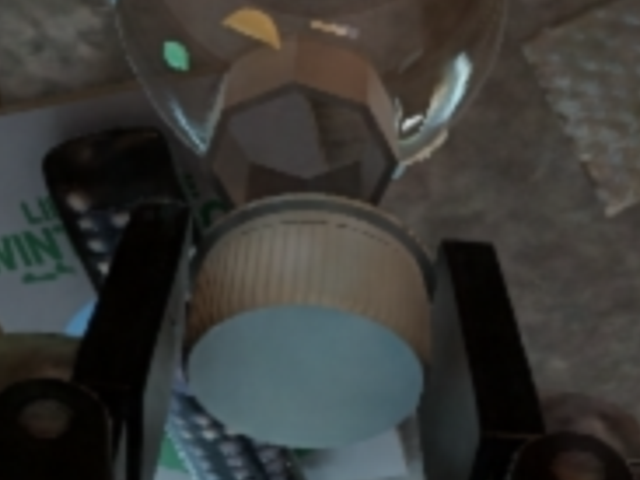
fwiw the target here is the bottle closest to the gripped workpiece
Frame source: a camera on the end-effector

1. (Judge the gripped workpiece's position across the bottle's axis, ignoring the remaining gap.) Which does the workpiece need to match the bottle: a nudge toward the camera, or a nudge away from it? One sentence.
It needs a nudge toward the camera.
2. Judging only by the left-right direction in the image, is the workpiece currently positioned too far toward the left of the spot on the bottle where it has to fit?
No
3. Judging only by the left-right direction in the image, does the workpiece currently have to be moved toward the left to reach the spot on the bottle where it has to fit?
Yes
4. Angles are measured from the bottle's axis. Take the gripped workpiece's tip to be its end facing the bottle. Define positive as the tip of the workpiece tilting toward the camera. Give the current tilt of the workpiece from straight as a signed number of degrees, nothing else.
4
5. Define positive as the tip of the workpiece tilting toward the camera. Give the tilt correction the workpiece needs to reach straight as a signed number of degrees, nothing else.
-4
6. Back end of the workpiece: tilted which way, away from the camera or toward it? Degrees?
Away from the camera, 4°
